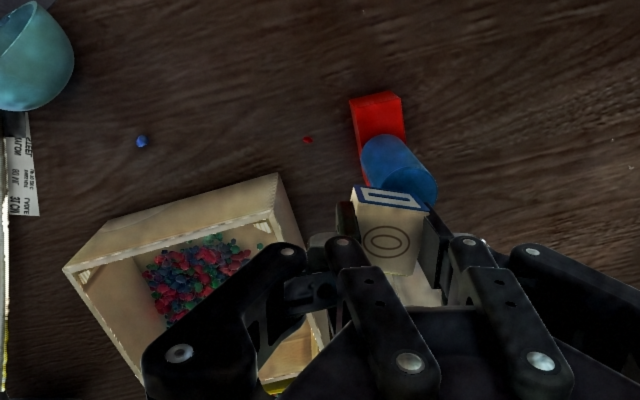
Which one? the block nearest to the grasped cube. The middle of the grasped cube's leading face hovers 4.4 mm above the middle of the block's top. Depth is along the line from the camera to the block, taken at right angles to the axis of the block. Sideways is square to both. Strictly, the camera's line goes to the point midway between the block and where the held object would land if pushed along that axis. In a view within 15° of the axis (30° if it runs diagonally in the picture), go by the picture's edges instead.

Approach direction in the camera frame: [-0.05, -0.42, 0.90]
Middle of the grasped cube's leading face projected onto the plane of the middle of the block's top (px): (375, 214)

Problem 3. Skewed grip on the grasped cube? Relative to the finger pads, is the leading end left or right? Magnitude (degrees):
0 degrees
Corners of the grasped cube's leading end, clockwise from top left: (353, 182), (414, 192), (399, 251), (340, 242)

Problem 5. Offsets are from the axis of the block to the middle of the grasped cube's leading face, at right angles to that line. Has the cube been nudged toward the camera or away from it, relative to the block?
Away from it

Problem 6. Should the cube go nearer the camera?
Yes

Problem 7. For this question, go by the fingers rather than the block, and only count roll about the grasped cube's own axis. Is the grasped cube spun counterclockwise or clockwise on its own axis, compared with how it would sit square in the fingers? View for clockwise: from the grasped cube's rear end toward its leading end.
Clockwise
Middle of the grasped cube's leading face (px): (376, 218)

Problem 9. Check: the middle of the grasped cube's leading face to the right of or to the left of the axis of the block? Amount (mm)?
Left, 18.1 mm

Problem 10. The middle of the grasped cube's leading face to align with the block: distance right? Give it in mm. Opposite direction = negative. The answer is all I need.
18.1

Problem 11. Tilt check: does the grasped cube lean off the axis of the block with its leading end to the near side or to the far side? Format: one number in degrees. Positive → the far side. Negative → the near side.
7
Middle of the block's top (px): (408, 196)
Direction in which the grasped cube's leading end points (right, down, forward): [-0.02, -0.30, 0.95]
